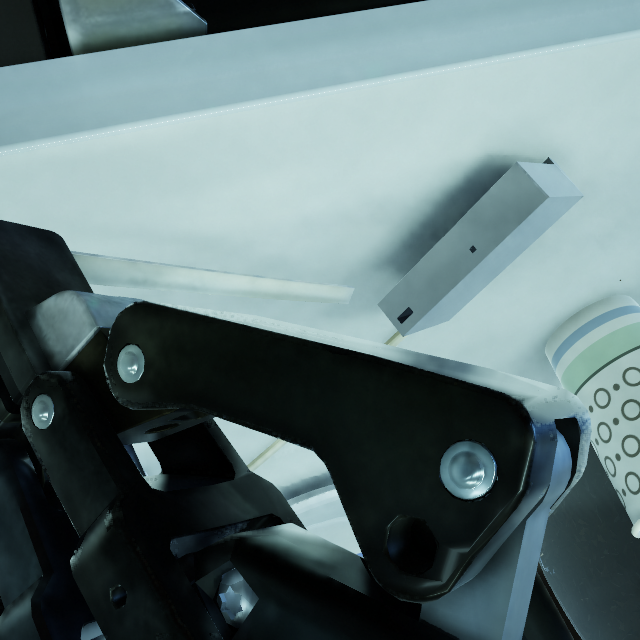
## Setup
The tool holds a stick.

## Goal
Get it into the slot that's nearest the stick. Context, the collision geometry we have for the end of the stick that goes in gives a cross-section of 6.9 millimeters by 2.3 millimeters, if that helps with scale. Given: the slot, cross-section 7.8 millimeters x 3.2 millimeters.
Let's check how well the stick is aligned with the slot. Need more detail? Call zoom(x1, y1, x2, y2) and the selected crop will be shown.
zoom(280, 190, 450, 360)
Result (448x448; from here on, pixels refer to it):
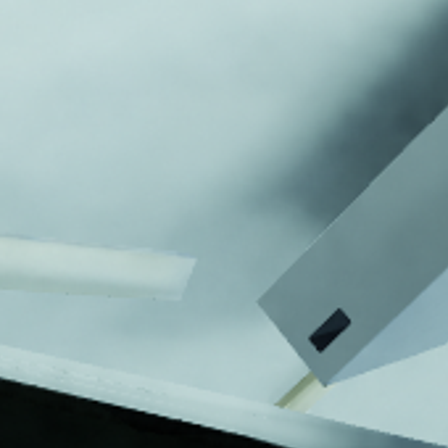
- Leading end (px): (182, 276)
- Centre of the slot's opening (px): (329, 330)
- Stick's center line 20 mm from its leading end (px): (110, 268)
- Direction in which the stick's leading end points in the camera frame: [0.50, 0.02, 0.87]
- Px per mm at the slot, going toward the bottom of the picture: 6.4
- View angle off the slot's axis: 30 deg
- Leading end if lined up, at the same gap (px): (191, 372)
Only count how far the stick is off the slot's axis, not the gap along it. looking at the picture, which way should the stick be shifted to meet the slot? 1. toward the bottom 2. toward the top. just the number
1
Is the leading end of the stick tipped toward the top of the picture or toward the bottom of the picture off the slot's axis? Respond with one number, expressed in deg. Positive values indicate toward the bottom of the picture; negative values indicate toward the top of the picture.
8
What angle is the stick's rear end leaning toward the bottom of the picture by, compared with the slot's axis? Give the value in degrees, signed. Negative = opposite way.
-8
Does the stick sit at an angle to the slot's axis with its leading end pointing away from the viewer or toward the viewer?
Away
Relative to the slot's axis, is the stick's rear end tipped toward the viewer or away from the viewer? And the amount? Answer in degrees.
Toward, 8 deg
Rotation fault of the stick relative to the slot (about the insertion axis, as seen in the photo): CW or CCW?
CCW
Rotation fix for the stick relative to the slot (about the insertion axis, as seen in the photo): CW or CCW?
CW
